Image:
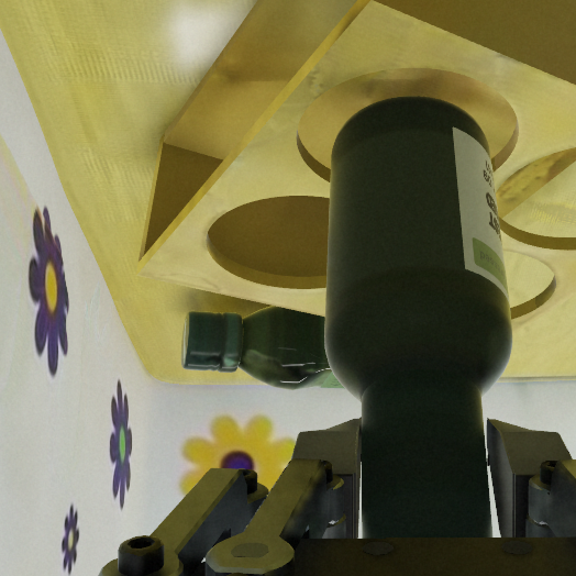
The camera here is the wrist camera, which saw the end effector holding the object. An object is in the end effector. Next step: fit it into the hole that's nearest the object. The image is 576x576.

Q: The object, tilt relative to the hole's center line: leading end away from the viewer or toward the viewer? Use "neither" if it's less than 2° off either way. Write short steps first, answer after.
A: If it were straight, the object would be seen about 55° from end-on
It's seen about 45° from end-on
Its tail end leans 55 - 45 = 10° toward the viewer, so its leading end points away from the viewer
Final answer: away
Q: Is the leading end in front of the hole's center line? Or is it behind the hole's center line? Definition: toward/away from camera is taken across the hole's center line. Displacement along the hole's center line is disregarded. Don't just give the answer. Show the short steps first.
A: Leading end at (410, 145), hole at (407, 139)
Gap along the axis ≈ 7.4 mm
Pushed straight in, it lands at (409, 125)
Its miss has a component of 14.0 px toward the viewer
Scale that way ≈ 1.92 px/mm
Offset = 14.0 / 1.92 = 7.3 mm
Final answer: in front
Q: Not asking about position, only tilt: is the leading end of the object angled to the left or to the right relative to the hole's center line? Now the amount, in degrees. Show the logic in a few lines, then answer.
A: Leading end at (410, 145)
50 mm back along its center line: (415, 280)
If it were straight, that would be at (417, 296)
The difference has a component of 1.2 px to the left
At about 3.76 px/mm, that's 1.2 / 3.76 = 0.3 mm
Its tail end leans asin(0.3 / 50) = 0° that way
Final answer: 0°
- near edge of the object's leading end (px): (407, 92)
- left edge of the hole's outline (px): (296, 145)
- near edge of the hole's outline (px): (404, 67)
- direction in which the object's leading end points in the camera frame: [-0.02, -0.72, 0.69]
